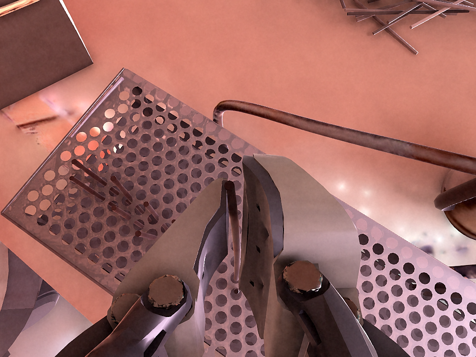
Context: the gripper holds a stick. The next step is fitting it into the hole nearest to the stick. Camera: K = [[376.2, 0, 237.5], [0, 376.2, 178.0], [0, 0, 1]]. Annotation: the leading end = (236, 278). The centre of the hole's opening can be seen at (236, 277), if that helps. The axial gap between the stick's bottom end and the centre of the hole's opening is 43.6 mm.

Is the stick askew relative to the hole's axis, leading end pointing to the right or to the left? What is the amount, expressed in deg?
1° right
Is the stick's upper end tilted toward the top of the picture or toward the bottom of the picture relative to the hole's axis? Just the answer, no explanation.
up
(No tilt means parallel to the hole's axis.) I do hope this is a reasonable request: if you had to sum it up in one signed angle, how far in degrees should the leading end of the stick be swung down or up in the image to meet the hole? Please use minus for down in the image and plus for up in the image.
+12°
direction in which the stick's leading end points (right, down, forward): [0.01, 0.47, 0.88]
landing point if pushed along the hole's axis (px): (236, 279)
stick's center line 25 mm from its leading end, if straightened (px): (236, 277)
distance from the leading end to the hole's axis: 2 mm
